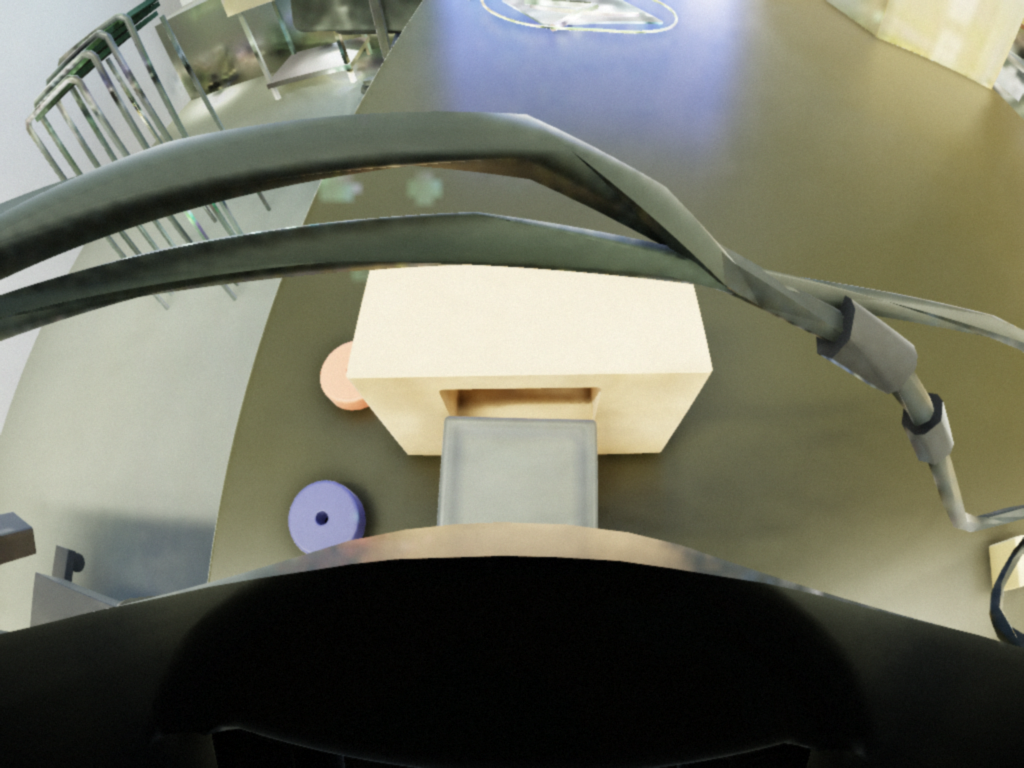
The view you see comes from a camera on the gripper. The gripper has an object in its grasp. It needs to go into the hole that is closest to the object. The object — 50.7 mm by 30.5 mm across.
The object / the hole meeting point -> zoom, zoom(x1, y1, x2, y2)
zoom(340, 290, 660, 610)
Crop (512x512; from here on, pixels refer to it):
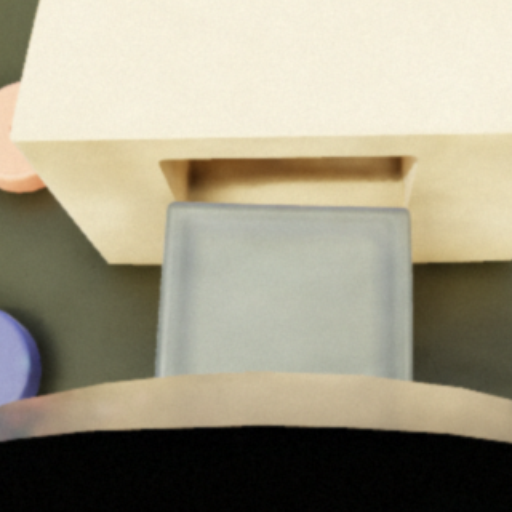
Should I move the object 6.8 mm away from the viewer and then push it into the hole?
Not yet. That move goes the wrong way. Swing the object's back end 6.0 degrees toward the viewer, pivoting on its leading end. Roll it 3.3 degrees anticlockwise, as seen from its back end. Shift the object 6.8 mm toward the viewer. Then slide it straight in.
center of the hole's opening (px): (290, 191)
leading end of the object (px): (288, 222)
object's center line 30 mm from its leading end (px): (284, 357)
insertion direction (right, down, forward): [0.02, -0.89, 0.46]
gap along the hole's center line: 4.6 mm
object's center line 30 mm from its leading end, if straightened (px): (287, 354)
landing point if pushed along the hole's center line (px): (288, 203)
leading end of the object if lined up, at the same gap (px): (290, 210)
